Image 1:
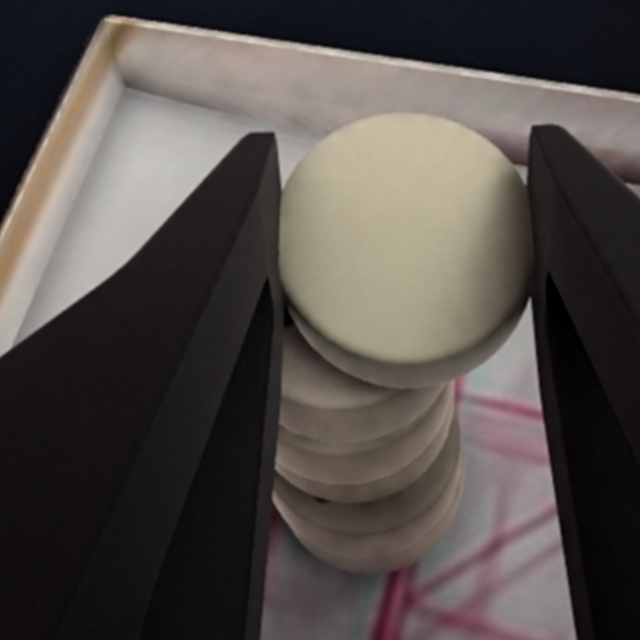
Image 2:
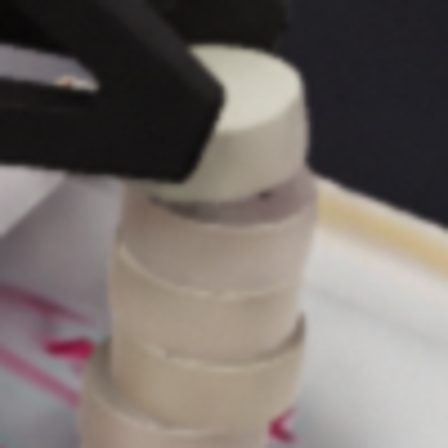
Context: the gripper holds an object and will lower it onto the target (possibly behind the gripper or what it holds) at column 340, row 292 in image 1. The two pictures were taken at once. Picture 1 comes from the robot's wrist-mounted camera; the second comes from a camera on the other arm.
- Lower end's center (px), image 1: [405, 265]
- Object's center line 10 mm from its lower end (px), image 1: [404, 231]
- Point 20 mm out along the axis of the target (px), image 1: [329, 195]
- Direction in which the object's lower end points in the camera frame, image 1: [0.08, 0.48, 0.87]
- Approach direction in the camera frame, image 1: [0.08, 0.62, 0.78]
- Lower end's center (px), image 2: [207, 159]
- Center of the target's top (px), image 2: [221, 174]
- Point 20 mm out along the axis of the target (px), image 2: [235, 41]
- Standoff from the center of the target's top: 6 mm
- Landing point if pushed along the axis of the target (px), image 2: [203, 199]
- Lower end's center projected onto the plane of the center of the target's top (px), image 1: [405, 292]
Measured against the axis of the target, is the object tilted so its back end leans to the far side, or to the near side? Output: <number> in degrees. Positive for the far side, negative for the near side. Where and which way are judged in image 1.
-10
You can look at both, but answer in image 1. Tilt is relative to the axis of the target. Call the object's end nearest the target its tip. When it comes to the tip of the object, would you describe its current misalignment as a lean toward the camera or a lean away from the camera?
Away
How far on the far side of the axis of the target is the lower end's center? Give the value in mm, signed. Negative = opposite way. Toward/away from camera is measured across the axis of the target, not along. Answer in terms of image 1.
0
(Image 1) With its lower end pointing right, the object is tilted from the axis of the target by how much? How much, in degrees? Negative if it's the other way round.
1
